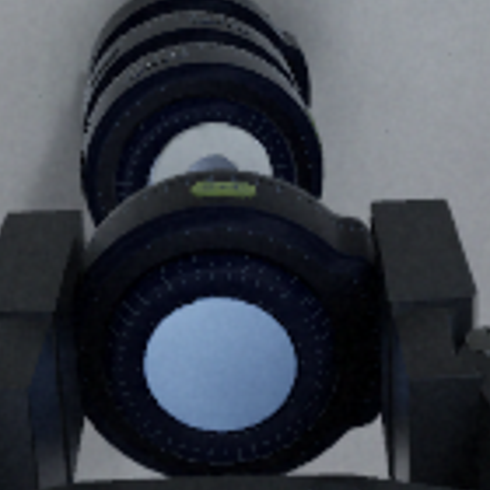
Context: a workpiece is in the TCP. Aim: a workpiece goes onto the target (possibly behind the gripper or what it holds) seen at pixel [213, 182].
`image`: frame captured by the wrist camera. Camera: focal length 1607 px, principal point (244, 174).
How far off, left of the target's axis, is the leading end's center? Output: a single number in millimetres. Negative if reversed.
0.8
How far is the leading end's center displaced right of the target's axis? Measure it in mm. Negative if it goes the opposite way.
-0.8
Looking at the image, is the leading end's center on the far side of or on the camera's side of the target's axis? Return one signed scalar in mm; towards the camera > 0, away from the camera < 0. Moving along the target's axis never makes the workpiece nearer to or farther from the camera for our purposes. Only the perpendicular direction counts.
0.3
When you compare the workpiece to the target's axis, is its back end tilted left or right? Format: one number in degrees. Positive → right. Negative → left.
-6.3
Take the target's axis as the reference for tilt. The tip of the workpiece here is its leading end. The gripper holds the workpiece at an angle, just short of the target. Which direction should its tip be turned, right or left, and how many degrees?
Left, 6.3 degrees
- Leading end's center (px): (232, 304)
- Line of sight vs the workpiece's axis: 27.3 degrees
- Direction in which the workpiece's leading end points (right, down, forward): [0.01, -0.39, 0.92]
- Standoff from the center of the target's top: 35.3 mm
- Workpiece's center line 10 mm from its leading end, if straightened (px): (241, 348)
